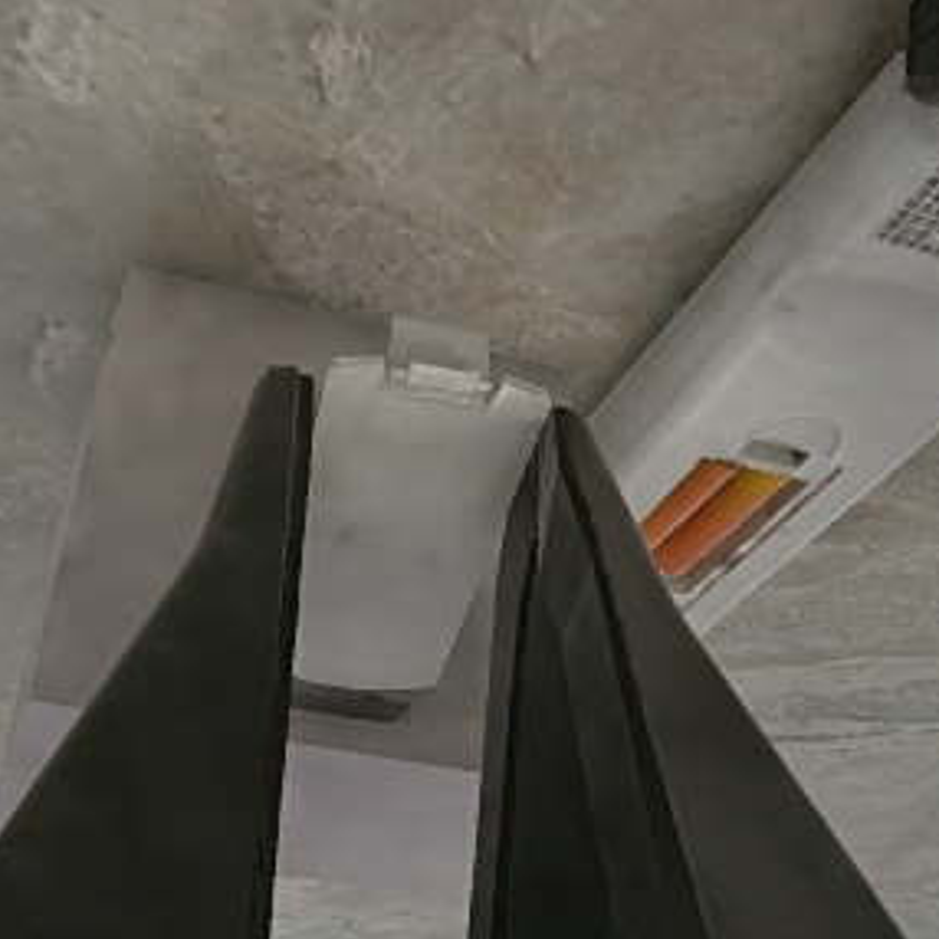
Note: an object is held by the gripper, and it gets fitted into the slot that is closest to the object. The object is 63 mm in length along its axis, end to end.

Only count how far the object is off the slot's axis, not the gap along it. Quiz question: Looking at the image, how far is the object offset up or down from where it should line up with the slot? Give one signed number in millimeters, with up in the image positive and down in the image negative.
-1.6 mm

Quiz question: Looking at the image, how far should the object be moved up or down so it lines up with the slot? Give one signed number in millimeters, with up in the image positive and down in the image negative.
+1.6 mm

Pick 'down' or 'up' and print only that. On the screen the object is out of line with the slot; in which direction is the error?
down

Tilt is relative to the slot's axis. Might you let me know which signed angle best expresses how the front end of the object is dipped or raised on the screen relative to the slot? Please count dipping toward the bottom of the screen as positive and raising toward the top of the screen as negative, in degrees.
+9°

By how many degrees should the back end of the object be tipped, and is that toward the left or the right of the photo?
7°, toward the right.

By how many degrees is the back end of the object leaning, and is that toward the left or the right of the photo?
7°, toward the left.

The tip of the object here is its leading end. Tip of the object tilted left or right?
Right
